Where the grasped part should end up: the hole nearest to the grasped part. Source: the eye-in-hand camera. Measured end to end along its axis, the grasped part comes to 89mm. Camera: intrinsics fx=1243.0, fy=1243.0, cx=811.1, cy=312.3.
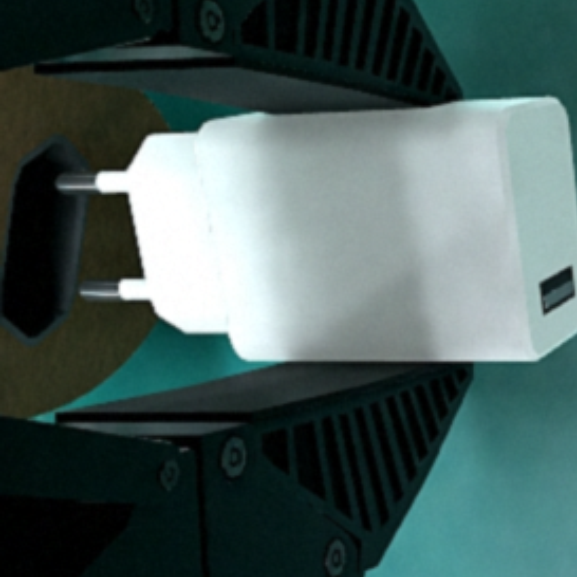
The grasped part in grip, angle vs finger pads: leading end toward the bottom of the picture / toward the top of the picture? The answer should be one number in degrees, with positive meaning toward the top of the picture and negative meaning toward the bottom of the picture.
0

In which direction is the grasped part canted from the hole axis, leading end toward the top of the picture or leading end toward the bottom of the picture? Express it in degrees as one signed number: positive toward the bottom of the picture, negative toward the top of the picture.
+15

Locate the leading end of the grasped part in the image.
(70, 237)

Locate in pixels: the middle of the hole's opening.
(45, 241)

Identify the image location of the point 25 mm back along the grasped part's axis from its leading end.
(196, 234)

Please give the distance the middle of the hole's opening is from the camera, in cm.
25.4 cm

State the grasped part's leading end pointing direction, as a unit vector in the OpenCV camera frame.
[-0.98, 0.01, 0.22]

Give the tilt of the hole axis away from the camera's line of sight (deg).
43

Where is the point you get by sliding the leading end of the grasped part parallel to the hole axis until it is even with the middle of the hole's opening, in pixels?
(46, 230)
